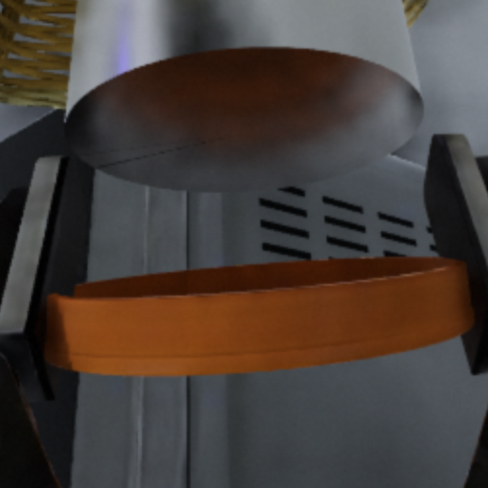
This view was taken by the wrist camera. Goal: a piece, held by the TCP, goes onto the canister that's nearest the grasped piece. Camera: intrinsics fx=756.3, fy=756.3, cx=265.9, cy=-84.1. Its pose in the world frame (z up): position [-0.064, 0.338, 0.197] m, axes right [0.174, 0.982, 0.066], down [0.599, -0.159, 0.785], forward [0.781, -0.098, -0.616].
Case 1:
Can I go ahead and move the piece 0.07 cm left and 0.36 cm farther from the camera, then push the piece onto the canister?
Not yet. That move goes the wrong way. Tilt the piece's back end 16 deg closer to the camera, pivoting on its leading end. Move the piece 0.07 cm left and 0.36 cm closer to the camera. Then push it straight on.
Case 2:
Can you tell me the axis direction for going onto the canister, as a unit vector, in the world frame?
[0.00, 0.00, -1.00]
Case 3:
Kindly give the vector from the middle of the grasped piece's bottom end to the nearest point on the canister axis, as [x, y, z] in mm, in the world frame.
[-3.7, -0.1, 0.0]
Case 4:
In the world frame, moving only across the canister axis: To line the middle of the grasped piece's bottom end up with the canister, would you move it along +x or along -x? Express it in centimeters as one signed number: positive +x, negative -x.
-0.37
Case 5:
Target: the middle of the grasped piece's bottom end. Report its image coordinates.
(257, 274)
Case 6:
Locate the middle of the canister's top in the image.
(246, 132)
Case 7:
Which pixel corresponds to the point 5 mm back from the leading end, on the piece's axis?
(259, 304)
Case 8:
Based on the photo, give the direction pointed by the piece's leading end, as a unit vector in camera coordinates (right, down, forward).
[-0.07, -0.93, 0.37]
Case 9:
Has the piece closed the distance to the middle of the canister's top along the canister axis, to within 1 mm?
no
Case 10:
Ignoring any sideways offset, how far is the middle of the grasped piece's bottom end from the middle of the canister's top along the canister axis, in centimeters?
2.60 cm
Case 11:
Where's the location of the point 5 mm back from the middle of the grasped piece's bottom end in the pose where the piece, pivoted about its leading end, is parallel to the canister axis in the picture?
(259, 303)
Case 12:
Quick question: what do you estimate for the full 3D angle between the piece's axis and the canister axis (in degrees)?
16 deg
